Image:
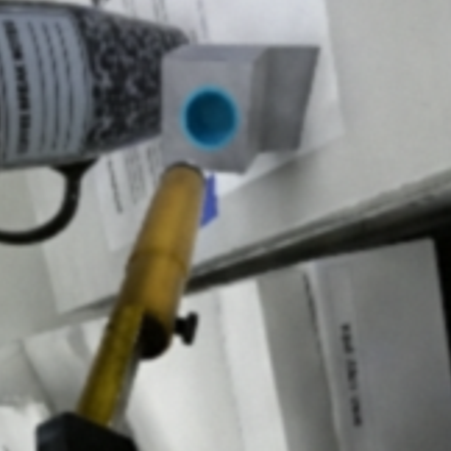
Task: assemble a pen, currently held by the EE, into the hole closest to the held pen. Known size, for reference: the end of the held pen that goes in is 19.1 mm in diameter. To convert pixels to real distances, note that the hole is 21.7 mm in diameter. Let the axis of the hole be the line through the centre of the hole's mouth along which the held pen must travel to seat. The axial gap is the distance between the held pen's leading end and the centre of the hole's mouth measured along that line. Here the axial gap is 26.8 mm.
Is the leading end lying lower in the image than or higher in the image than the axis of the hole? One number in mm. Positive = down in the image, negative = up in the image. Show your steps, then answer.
Leading end at (188, 166), hole at (209, 118)
Gap along the axis ≈ 26.8 mm
Pushed straight in, it lands at (206, 146)
Its miss has a component of 28.3 px down in the image
Scale that way ≈ 2.4 px/mm
Offset = 28.3 / 2.4 = 11.8 mm
Final answer: 11.8

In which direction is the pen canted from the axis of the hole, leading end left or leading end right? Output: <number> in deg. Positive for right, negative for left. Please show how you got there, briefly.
Leading end at (188, 166)
50 mm back along its center line: (173, 219)
If it were straight, that would be at (148, 213)
The difference has a component of 24.8 px right
At about 2.71 px/mm, that's 24.8 / 2.71 = 9.2 mm
Its back end leans asin(9.2 / 50) = 11° that way, so its leading end points left
Final answer: -11

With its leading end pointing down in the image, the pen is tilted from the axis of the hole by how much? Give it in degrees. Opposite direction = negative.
-1

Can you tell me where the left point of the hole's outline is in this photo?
(185, 116)
